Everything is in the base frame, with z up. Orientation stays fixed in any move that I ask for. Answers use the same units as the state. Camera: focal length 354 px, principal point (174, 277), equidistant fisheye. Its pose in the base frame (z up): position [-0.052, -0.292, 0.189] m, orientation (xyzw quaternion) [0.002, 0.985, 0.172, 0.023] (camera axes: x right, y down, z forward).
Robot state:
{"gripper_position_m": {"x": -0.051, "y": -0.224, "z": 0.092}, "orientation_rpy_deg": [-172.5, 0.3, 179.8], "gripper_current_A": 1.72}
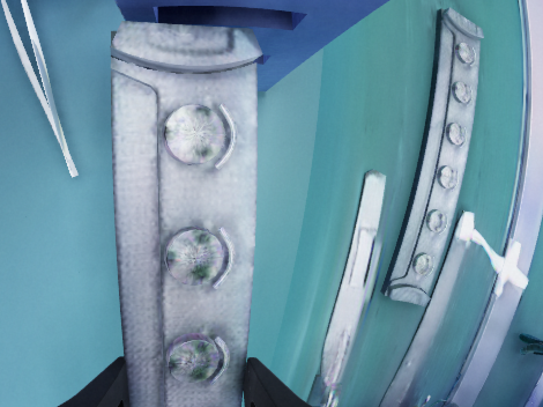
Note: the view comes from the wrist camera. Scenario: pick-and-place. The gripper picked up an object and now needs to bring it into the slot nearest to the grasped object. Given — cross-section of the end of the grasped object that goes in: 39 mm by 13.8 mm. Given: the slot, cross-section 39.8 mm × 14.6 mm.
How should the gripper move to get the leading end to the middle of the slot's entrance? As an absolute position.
{"x": -0.063, "y": -0.229, "z": 0.092}
